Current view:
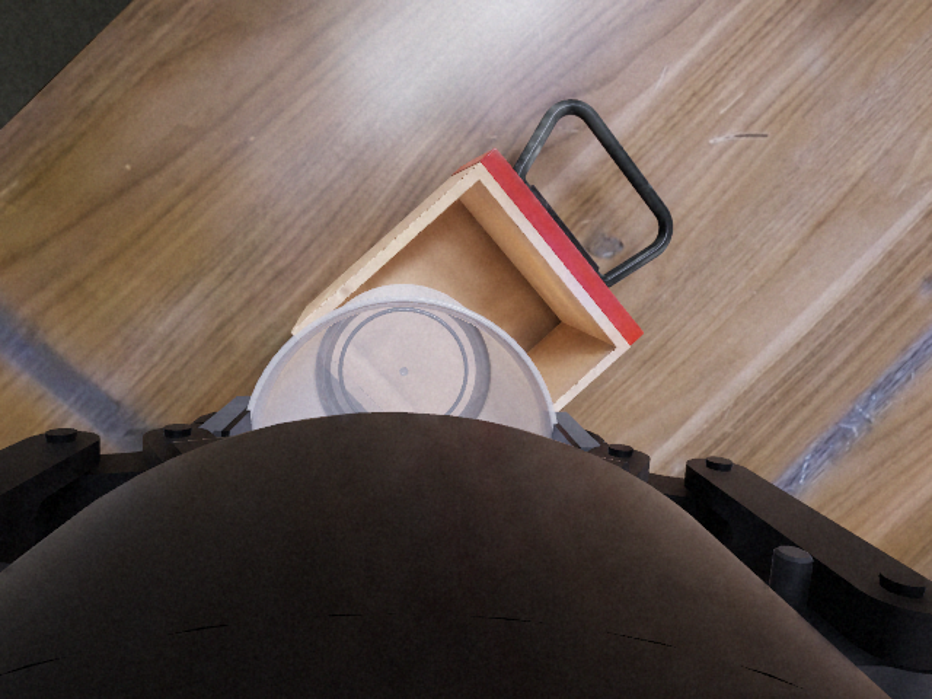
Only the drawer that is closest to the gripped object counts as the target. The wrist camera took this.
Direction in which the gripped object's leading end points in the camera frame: [-0.09, -0.17, 0.98]
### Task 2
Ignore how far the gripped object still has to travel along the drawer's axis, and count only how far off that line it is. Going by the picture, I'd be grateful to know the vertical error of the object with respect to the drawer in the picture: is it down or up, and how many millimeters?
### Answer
Down, 2.6 mm
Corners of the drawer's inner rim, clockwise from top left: (306, 333), (479, 178), (617, 347), (459, 489)
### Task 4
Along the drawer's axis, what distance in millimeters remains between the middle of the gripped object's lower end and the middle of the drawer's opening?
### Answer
Hard to tell from nearly end-on: roughly 41 to 72 mm. A look from the side would settle it.
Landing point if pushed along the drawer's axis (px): (396, 348)
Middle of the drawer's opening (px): (468, 340)
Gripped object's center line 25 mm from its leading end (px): (403, 385)
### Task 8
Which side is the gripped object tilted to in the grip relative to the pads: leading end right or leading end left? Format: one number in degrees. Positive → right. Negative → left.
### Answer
-0.6
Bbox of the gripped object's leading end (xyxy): [324, 293, 481, 446]
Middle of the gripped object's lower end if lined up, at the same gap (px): (489, 361)
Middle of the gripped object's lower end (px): (403, 371)
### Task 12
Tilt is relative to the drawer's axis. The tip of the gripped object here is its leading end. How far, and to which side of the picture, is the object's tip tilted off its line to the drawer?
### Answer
4.2° to the right
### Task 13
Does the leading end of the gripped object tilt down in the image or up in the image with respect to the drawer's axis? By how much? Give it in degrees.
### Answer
0.8 degrees down
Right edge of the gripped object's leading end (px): (481, 369)
